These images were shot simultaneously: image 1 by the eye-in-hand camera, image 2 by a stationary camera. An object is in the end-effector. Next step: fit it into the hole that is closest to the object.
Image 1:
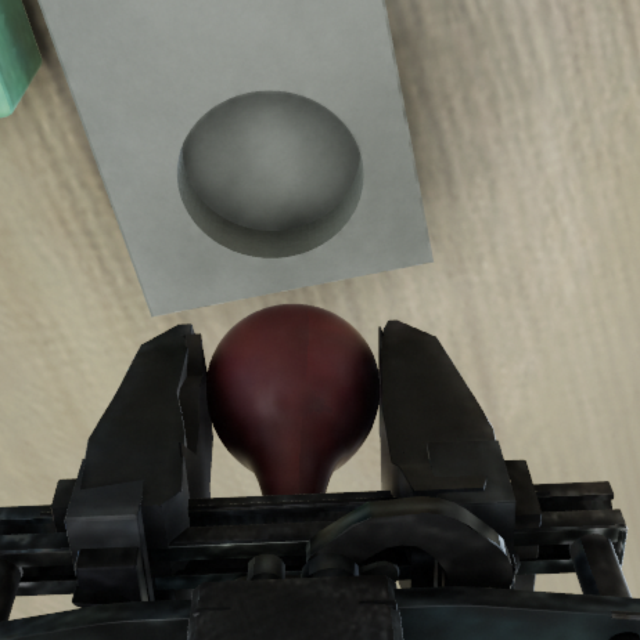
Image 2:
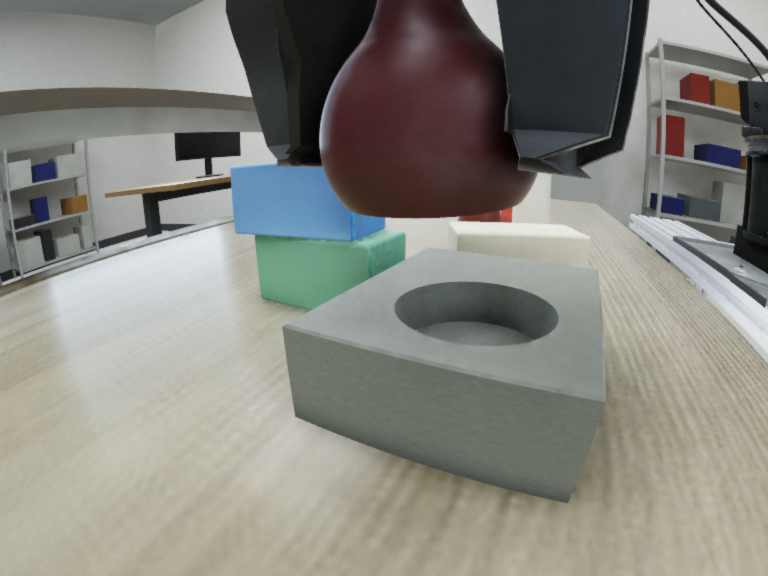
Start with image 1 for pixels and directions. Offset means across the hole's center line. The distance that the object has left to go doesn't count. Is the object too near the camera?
No

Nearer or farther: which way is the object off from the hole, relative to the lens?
Farther

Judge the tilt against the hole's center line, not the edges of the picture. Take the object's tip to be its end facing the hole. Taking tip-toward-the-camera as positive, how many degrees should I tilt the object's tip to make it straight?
-6.6 degrees

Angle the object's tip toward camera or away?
away

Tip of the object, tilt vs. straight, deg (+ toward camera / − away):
6.6°

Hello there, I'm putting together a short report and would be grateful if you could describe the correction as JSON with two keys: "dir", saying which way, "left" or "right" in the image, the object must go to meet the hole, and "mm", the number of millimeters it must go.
{"dir": "left", "mm": 5.0}

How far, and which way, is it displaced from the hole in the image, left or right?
5.0 mm right

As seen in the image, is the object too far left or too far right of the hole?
Too far right
